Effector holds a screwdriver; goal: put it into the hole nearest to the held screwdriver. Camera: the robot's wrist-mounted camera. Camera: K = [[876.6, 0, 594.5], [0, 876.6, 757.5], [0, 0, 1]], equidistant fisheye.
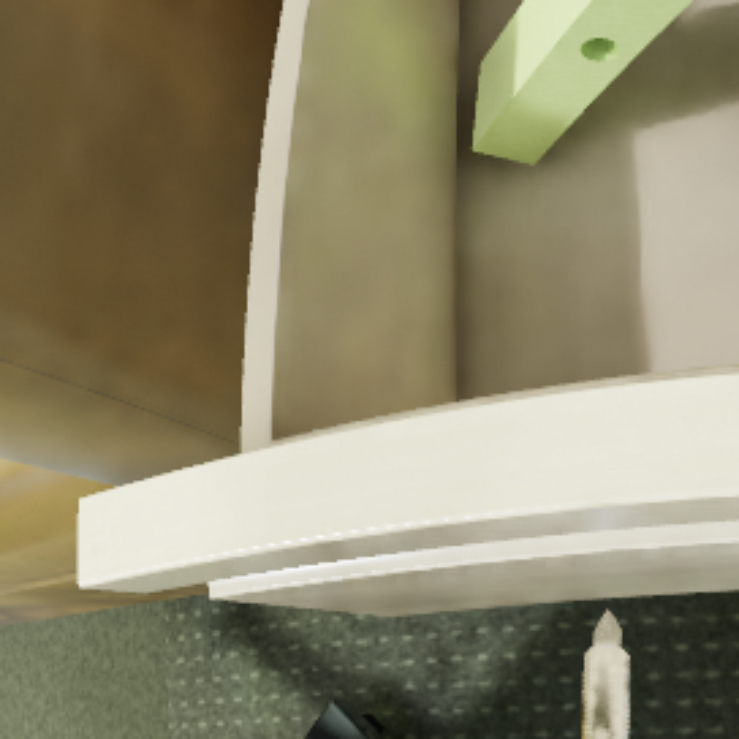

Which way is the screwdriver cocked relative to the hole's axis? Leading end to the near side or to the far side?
Far side
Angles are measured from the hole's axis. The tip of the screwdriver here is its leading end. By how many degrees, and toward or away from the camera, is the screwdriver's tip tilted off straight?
29 degrees, away from the camera.
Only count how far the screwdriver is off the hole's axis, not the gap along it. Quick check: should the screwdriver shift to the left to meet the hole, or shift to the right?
It should shift to the left.
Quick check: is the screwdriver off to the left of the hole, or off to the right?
It's off to the right.
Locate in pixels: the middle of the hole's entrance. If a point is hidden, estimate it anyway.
[600, 49]
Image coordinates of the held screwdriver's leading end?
[607, 611]
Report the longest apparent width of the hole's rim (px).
40 px
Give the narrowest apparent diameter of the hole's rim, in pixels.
23 px
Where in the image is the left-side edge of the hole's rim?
[579, 49]
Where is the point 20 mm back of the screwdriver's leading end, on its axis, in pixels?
[606, 693]
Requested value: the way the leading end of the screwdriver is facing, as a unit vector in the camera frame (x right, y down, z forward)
[0.03, -0.91, 0.41]
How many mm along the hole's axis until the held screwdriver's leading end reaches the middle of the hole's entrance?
149.9 mm
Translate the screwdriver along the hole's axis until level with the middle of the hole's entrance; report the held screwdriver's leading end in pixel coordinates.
[619, 49]
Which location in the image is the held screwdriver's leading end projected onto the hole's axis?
[584, 611]
